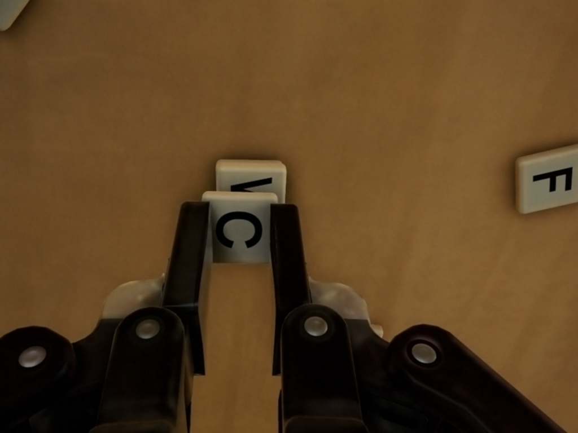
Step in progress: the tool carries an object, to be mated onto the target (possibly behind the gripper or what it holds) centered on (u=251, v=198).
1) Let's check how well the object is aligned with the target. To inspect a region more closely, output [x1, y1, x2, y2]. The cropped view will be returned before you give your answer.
[150, 140, 310, 300]
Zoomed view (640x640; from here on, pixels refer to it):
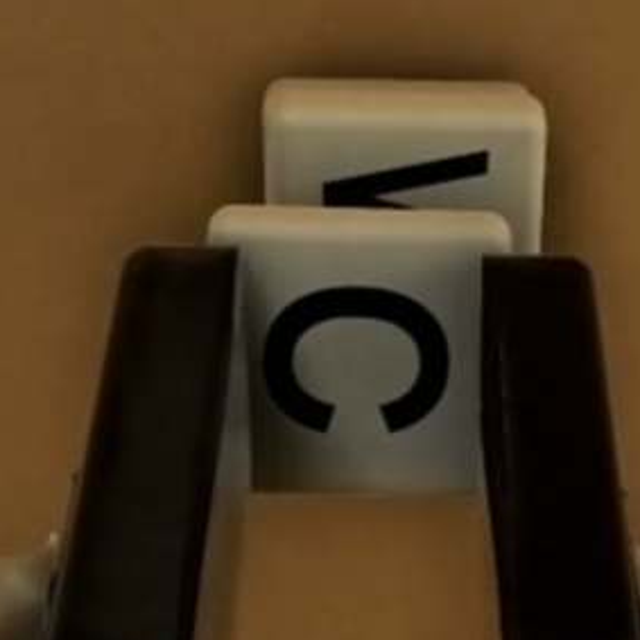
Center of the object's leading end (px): (358, 341)
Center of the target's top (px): (407, 233)
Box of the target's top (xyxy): [267, 112, 548, 346]
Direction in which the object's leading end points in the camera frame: [-0.07, -0.37, 0.93]

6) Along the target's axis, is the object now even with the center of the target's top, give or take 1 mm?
No
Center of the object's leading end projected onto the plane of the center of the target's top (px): (362, 231)

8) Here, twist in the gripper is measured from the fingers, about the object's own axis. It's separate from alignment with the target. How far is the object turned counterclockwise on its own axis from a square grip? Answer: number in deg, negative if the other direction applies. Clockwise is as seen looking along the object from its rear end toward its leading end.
-1

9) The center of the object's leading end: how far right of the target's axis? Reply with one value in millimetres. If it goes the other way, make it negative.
-3

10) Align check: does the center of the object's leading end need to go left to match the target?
No

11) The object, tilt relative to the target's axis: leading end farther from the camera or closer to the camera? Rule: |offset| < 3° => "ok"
Farther

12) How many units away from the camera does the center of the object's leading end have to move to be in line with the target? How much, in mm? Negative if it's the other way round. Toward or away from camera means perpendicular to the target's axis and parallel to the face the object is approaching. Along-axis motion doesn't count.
0
